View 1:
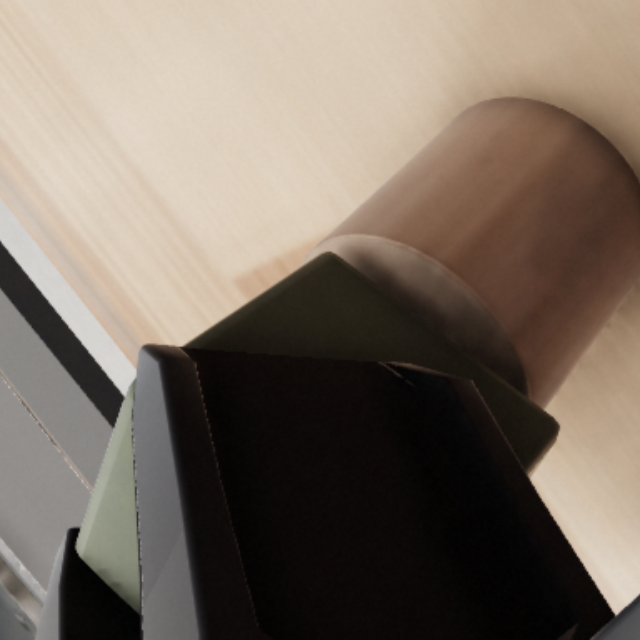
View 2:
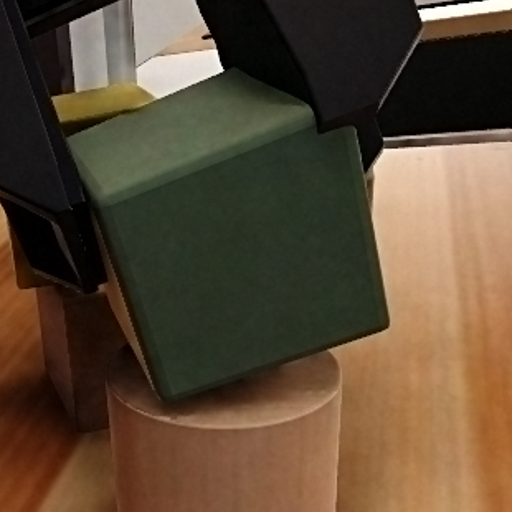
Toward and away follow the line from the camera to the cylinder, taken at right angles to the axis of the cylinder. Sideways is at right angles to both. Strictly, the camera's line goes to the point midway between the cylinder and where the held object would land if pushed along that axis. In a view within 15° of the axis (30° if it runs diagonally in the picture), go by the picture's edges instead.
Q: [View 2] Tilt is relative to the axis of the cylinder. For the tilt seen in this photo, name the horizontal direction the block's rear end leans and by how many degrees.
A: Left, 11.7°
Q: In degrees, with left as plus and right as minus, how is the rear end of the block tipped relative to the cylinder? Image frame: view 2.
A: +11.7°
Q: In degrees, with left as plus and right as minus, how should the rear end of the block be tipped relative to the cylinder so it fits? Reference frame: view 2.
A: -11.7°
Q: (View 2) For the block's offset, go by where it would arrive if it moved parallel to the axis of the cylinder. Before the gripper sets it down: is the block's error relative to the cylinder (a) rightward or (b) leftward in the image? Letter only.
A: a
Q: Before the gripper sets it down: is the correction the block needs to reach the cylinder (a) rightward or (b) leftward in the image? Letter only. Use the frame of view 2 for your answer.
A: b
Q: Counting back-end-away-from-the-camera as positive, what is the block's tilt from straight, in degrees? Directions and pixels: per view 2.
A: -5.2 degrees
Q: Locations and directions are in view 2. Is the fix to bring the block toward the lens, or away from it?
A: Toward the lens, 3.8 mm.
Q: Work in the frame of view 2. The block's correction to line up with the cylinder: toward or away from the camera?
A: Toward
